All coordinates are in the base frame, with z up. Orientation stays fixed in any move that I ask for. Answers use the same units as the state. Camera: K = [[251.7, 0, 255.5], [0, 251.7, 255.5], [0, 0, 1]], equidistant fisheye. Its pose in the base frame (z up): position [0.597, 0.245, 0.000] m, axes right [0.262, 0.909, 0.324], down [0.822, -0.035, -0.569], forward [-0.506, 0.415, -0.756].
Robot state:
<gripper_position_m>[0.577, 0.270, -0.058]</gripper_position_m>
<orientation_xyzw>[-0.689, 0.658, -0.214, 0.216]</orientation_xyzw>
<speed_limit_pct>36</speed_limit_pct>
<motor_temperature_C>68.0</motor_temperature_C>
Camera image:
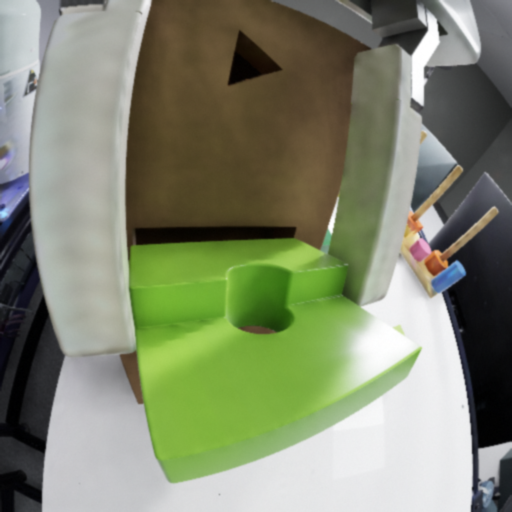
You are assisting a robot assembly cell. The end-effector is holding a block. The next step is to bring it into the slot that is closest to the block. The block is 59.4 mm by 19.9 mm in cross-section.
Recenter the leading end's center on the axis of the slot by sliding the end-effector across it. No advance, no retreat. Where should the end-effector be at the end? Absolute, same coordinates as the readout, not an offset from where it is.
[0.576, 0.271, -0.057]
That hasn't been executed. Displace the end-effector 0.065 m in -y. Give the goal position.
[0.577, 0.205, -0.058]
